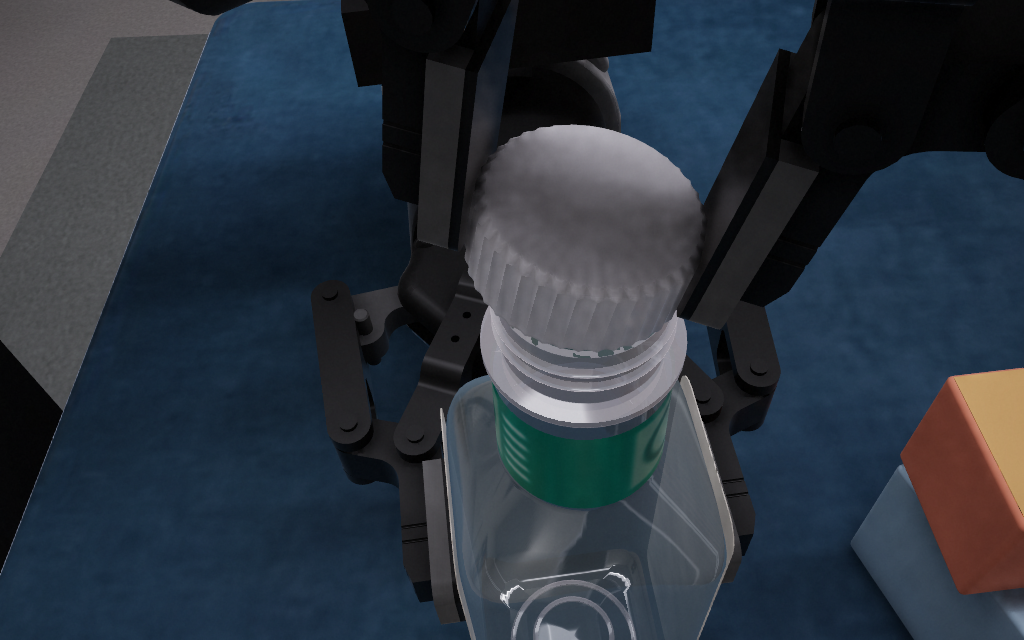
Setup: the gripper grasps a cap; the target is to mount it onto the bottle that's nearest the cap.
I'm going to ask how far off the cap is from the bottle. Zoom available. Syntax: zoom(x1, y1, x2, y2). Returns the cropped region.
zoom(370, 80, 770, 480)
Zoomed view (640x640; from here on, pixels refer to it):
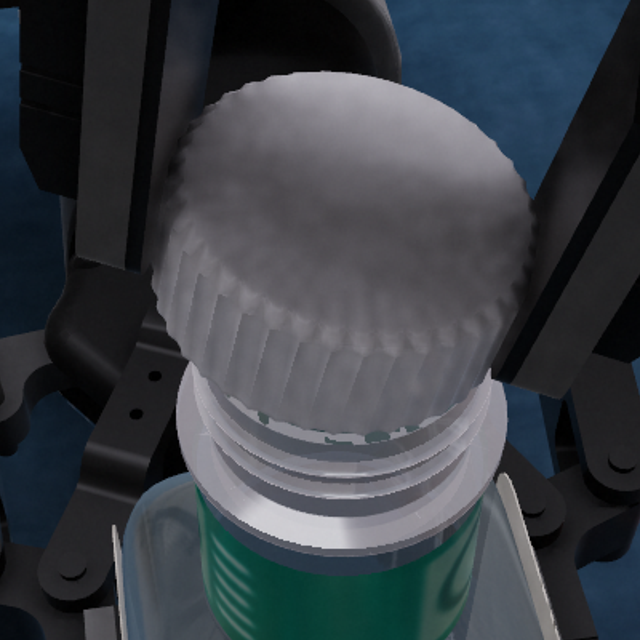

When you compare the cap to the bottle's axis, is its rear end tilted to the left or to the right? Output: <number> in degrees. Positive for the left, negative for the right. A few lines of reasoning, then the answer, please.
Bottom at (328, 287)
10 mm back along its center line: (350, 221)
If it were straight, that would be at (329, 218)
The difference has a component of 20.8 px to the right
At about 10.4 px/mm, that's 20.8 / 10.4 = 2.0 mm
Its rear end leans asin(2.0 / 10) = 12° that way, so its bottom points to the left
Answer: -12

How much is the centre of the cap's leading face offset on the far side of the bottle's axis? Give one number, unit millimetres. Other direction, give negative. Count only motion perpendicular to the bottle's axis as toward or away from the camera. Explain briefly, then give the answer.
Bottom at (328, 287), bottle at (342, 326)
Gap along the axis ≈ 5.8 mm
Pushed straight on, it lands at (328, 323)
Its miss has a component of 2.8 px further from the camera
Scale that way ≈ 7.27 px/mm
Offset = 2.8 / 7.27 = 0.4 mm
Answer: 0.4

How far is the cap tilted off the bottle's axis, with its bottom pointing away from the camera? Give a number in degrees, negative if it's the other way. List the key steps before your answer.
Bottom at (328, 287)
10 mm back along its center line: (350, 221)
If it were straight, that would be at (329, 218)
The difference has a component of 1.7 px nearer to the camera
At about 7.46 px/mm, that's 1.7 / 7.46 = 0.2 mm
Its rear end leans asin(0.2 / 10) = 1° that way, so its bottom points further from the camera
Answer: 1
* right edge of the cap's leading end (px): (504, 312)
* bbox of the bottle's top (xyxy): [200, 224, 486, 443]
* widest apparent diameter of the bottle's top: 288 px
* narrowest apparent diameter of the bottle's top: 219 px
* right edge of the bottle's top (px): (489, 328)
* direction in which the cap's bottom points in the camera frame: [-0.15, 0.58, 0.80]
